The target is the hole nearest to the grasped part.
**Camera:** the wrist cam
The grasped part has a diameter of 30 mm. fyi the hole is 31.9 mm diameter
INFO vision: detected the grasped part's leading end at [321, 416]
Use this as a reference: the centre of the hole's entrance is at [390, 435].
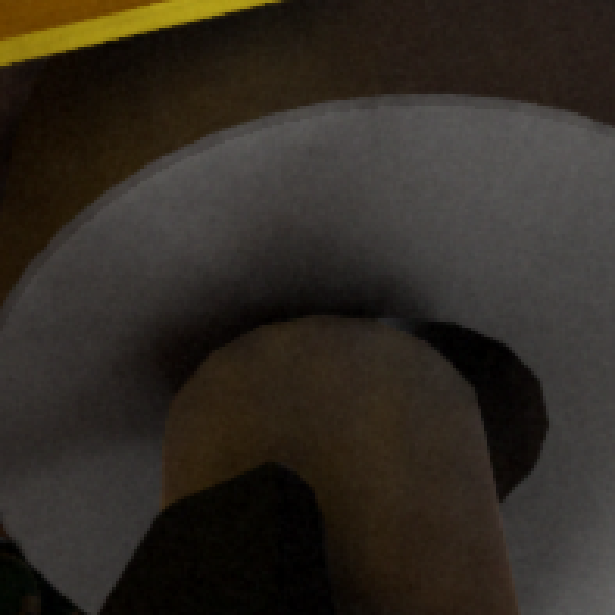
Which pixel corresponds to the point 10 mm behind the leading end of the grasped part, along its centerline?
[328, 505]

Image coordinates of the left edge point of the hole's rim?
[231, 456]

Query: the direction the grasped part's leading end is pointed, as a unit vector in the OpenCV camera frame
[-0.02, -0.52, 0.85]

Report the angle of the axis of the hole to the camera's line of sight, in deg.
49°

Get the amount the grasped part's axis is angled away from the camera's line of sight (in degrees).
50°

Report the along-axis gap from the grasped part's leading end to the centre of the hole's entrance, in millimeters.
4 mm

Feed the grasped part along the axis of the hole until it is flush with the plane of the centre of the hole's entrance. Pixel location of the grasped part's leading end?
[318, 388]

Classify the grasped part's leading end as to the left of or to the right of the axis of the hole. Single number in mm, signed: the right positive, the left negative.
-6

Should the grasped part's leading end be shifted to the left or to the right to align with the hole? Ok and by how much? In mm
right, 6 mm

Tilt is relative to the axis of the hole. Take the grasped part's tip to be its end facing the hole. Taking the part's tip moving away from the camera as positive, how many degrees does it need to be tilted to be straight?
2°

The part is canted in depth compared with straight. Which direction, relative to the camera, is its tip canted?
Toward the camera

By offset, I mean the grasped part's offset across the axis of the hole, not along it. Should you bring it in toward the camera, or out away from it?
Out away from it

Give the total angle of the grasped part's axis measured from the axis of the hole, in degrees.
2°
